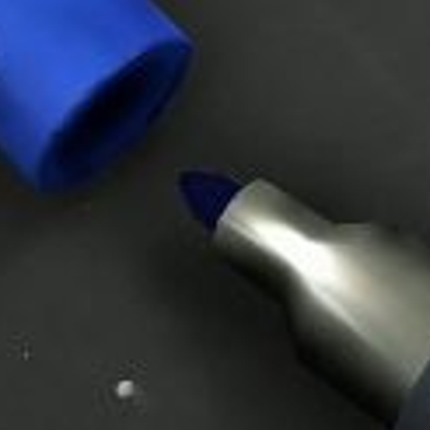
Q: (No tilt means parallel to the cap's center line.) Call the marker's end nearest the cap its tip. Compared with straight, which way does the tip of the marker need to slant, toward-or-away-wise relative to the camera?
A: Toward the camera
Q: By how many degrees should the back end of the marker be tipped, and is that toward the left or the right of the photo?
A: 10°, toward the left.
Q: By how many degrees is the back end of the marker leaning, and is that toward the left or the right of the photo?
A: 10°, toward the right.
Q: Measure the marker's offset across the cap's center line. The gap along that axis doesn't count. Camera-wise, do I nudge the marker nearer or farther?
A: nearer
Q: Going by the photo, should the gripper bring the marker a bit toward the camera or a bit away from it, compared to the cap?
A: A bit toward the camera, 2 mm.
